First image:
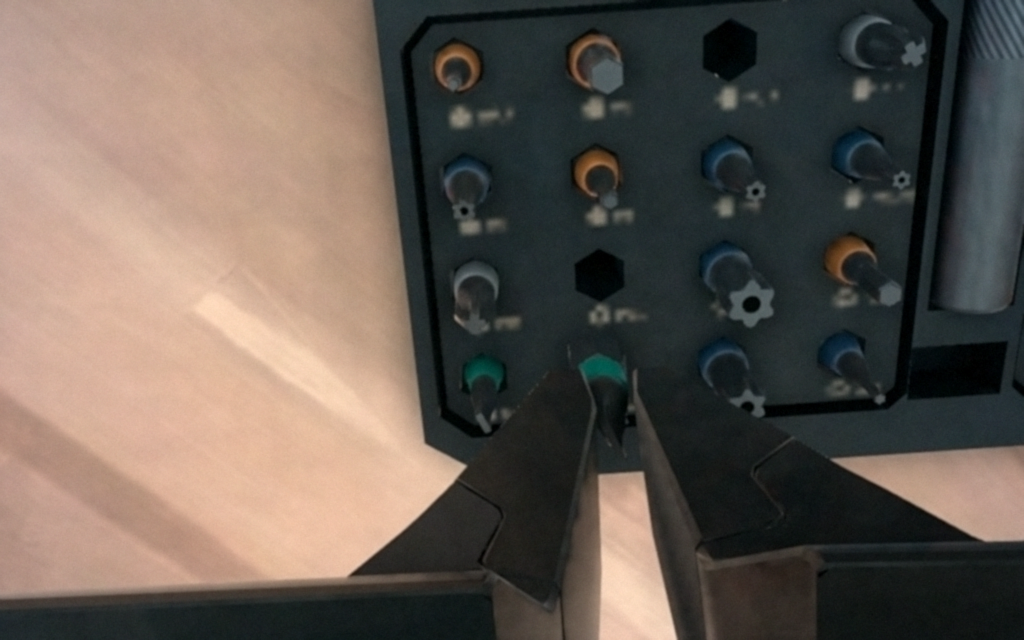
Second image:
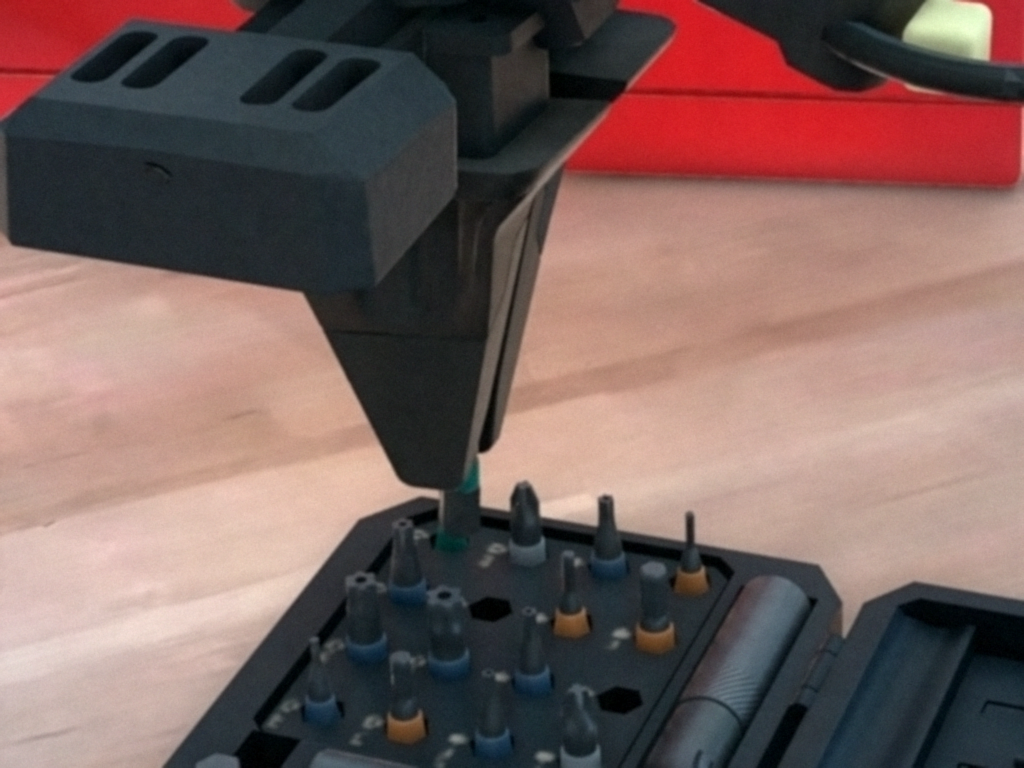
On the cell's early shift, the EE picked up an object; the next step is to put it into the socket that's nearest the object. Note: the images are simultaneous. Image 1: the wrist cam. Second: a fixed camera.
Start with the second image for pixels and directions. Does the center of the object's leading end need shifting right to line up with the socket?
yes

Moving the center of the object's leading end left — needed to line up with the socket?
no

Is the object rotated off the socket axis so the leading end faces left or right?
left

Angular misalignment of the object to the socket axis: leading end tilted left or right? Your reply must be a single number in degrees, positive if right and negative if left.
-4

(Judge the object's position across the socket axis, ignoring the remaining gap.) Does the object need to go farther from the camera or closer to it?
Closer to the camera, by 5 mm.

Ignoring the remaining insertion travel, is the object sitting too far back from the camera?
Yes.
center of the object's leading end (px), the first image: (592, 353)
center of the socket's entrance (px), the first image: (599, 275)
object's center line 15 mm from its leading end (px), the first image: (603, 399)
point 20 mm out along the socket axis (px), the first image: (617, 330)
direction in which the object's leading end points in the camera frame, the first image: [0.00, -0.33, 0.95]
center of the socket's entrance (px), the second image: (490, 609)
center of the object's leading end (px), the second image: (460, 529)
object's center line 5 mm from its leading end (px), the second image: (460, 505)
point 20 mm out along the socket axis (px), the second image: (484, 510)
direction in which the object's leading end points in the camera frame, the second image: [-0.02, 0.86, 0.51]
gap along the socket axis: 0.013 m
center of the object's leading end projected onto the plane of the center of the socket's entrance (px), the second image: (464, 595)
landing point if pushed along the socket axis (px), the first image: (582, 314)

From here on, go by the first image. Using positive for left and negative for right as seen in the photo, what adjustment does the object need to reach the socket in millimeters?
-4 mm

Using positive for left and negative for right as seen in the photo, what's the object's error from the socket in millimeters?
+4 mm
